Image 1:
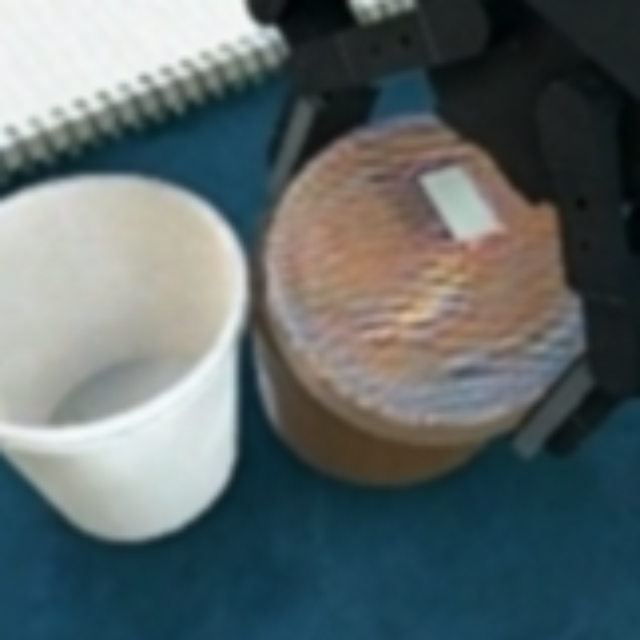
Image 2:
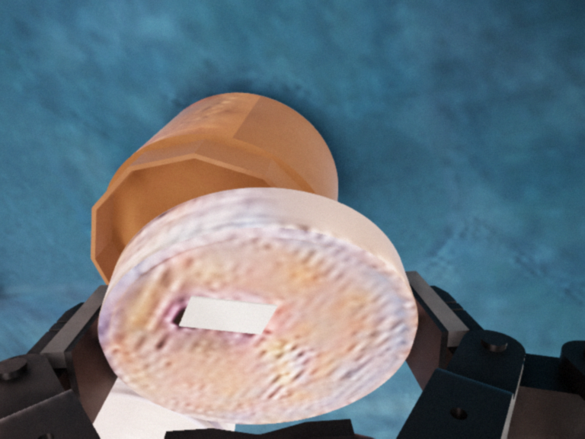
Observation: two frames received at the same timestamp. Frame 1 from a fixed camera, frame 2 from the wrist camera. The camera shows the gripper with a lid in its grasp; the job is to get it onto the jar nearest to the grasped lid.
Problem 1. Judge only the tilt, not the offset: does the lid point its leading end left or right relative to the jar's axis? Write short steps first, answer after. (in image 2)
Leading end at (262,305)
10 mm back along its center line: (262,333)
If it were straight, that would be at (256,330)
The difference has a component of 7.5 px right
At about 3.63 px/mm, that's 7.5 / 3.63 = 2.1 mm
Its rear end leans asin(2.1 / 10) = 12° that way, so its leading end points left
So: Left
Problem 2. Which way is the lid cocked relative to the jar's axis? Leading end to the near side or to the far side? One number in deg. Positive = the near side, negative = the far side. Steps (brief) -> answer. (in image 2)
Leading end at (262,305)
10 mm back along its center line: (262,333)
If it were straight, that would be at (256,330)
The difference has a component of 1.3 px to the far side
At about 2.58 px/mm, that's 1.3 / 2.58 = 0.5 mm
Its rear end leans asin(0.5 / 10) = 3° that way, so its leading end points to the near side
So: 3
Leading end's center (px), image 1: (435,281)
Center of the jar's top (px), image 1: (394,253)
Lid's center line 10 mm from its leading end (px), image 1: (439,264)
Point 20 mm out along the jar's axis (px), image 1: (397,205)
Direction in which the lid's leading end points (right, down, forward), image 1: [-0.16, 0.49, 0.86]
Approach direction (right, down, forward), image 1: [-0.11, 0.66, 0.74]
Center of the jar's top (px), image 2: (207,268)
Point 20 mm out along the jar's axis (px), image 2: (186,313)
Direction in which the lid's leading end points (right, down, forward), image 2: [-0.07, -0.61, 0.79]
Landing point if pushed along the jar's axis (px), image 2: (267,283)
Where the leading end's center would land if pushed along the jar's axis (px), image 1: (432,304)
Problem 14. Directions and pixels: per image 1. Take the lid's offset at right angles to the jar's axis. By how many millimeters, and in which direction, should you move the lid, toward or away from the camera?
16.0 mm away from the camera
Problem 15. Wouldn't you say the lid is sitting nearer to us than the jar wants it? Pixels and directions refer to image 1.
Yes
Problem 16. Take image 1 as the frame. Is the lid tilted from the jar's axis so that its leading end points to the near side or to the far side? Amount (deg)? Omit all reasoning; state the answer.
12 deg to the far side
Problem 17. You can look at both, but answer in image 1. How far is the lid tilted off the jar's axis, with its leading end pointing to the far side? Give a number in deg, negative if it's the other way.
12
